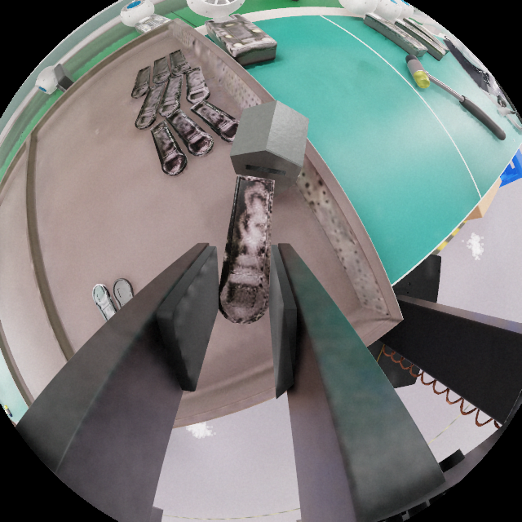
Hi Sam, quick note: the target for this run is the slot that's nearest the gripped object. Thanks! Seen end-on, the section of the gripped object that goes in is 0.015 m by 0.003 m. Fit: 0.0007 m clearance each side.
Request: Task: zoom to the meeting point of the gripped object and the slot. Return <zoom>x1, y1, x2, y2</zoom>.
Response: <zoom>180, 110, 380, 310</zoom>
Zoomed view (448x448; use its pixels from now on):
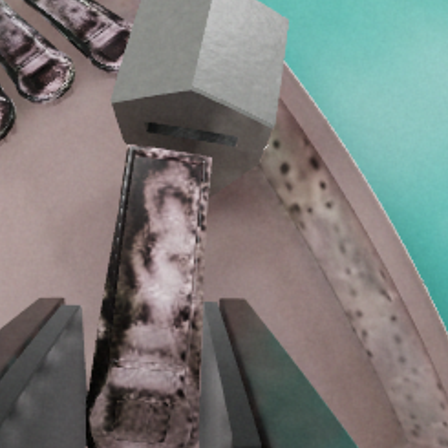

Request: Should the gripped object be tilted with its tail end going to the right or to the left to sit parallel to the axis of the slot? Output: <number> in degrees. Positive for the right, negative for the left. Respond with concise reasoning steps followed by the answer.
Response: Leading end at (169, 152)
30 mm back along its center line: (150, 325)
If it were straight, that would be at (134, 323)
The difference has a component of 16.8 px to the right
At about 6.13 px/mm, that's 16.8 / 6.13 = 2.7 mm
Its tail end leans asin(2.7 / 30) = 5° that way, so its leading end points to the left
So: -5

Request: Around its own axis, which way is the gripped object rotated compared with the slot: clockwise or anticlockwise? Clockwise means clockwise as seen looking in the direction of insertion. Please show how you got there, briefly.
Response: Across its leading end, its midline runs from (127, 146) to (210, 159)
Matched to the slot, that would run from (127, 149) to (211, 156)
So it's rolled about 12° clockwise
So: Clockwise

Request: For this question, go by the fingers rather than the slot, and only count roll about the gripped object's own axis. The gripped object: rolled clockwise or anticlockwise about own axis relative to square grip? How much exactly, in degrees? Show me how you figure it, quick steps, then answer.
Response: Across its leading end, its midline runs from (127, 146) to (210, 159)
Square in the fingers, that would run from (127, 149) to (211, 156)
So it's rolled about 10° clockwise
So: Clockwise, 10°

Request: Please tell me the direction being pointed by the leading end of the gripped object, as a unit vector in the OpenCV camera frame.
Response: [0.10, -1.00, -0.01]

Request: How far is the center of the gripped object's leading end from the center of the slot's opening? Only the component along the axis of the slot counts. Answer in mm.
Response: 4.7 mm

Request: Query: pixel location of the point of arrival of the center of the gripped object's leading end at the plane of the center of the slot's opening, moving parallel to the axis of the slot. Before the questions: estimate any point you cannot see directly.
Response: (174, 129)

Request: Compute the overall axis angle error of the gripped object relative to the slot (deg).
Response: 5°
